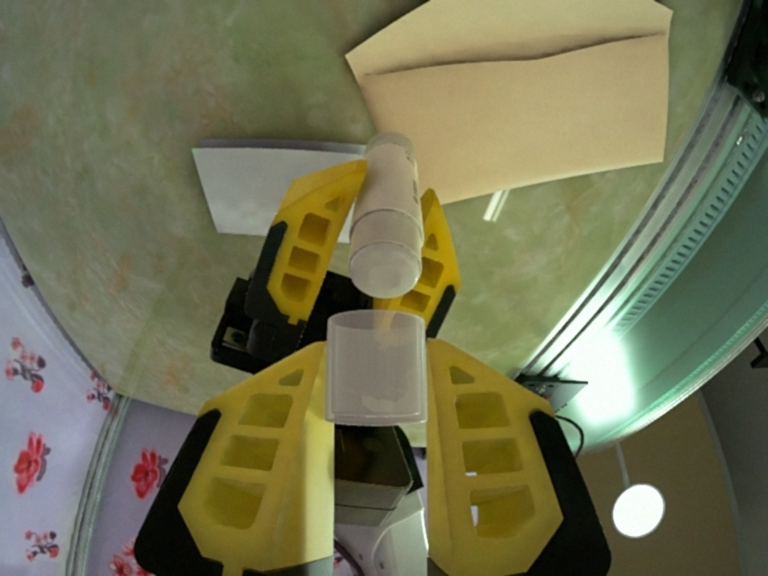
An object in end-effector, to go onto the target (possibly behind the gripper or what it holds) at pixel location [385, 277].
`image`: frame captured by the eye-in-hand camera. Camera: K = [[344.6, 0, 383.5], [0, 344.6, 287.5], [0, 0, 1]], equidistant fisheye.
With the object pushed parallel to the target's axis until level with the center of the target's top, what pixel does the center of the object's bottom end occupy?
(377, 278)
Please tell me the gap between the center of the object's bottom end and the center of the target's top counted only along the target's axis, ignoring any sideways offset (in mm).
16.2
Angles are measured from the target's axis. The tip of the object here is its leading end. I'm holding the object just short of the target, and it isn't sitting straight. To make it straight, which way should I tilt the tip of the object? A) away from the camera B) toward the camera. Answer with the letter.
A
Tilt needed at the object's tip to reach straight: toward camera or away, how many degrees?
Away, 25.8°
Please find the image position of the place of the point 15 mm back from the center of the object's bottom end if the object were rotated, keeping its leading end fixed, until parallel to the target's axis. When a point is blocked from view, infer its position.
(374, 370)
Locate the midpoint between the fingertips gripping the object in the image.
(377, 350)
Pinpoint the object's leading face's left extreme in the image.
(328, 320)
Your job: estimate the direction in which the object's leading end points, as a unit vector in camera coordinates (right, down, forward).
[0.00, -0.95, 0.31]
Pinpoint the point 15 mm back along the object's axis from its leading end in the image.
(376, 378)
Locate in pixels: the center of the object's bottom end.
(376, 321)
